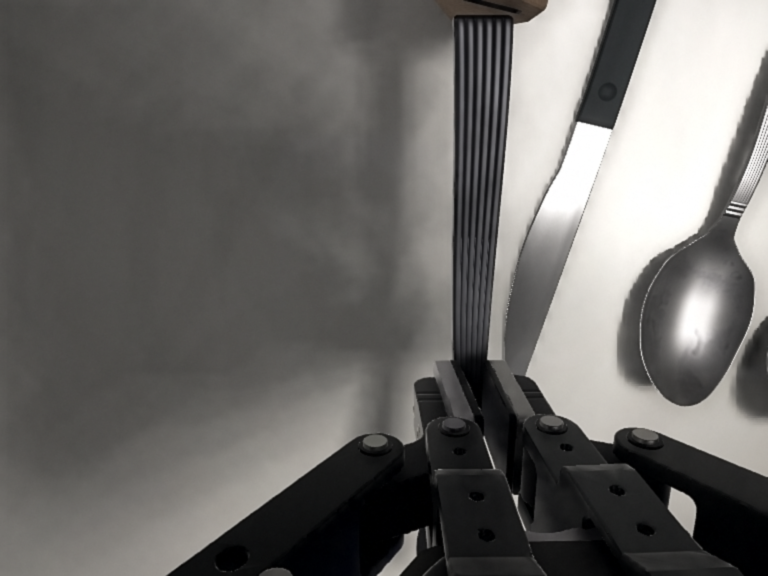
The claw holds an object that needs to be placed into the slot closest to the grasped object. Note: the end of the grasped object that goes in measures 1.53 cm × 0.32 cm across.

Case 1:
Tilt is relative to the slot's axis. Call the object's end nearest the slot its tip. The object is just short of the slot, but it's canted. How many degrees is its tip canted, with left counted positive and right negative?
+13°

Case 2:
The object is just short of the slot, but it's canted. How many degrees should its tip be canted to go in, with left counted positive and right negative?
-13°
